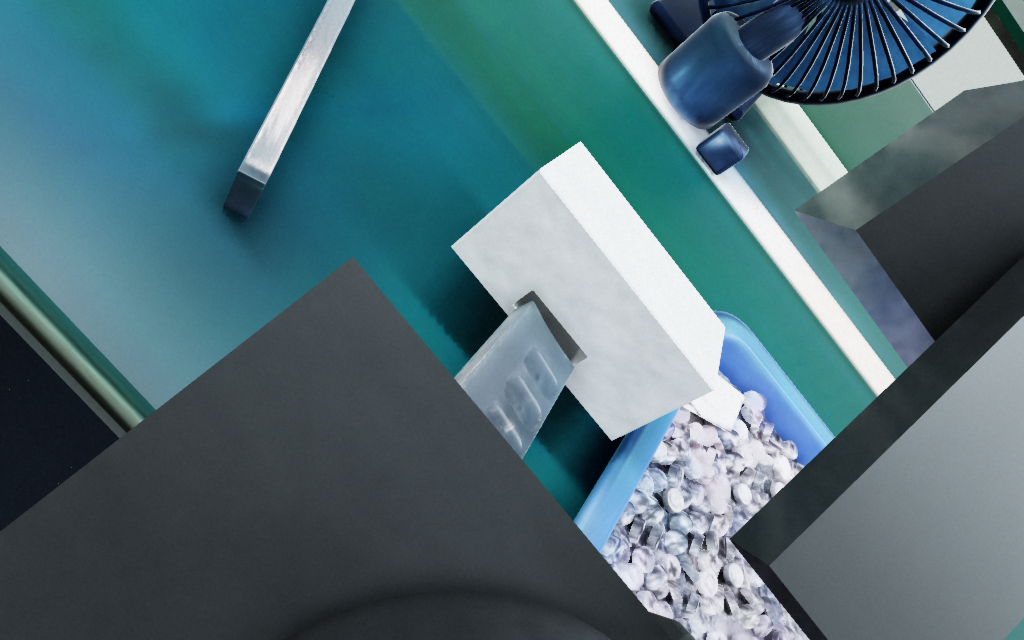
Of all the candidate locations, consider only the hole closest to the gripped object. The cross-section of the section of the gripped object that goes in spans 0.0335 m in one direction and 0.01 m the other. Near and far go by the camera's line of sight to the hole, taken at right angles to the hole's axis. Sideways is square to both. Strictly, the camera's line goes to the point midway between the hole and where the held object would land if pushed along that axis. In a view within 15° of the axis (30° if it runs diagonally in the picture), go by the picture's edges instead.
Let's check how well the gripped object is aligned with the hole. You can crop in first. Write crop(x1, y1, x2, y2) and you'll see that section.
crop(410, 250, 620, 460)
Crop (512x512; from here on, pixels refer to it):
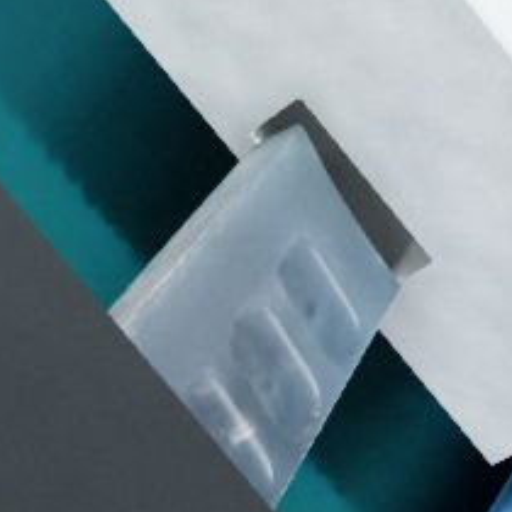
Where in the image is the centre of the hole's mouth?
(340, 197)
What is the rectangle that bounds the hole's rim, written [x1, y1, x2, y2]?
[248, 96, 433, 293]
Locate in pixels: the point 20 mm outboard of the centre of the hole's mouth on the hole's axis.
(301, 252)
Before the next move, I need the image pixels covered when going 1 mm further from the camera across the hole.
5.0
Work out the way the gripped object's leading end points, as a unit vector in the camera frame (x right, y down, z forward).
[0.36, -0.42, 0.84]
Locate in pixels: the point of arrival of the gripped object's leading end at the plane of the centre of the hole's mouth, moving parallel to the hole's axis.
(332, 210)
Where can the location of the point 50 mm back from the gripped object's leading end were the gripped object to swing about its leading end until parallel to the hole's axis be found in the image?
(217, 374)
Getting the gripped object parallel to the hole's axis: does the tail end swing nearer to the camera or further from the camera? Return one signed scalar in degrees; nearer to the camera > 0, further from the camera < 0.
0
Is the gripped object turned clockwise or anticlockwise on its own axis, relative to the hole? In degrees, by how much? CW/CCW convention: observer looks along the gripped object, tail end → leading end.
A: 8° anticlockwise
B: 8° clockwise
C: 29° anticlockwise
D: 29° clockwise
B
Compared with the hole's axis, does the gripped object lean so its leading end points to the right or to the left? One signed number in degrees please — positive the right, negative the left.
0
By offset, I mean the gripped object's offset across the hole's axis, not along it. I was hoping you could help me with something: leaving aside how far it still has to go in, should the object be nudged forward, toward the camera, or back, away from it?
forward
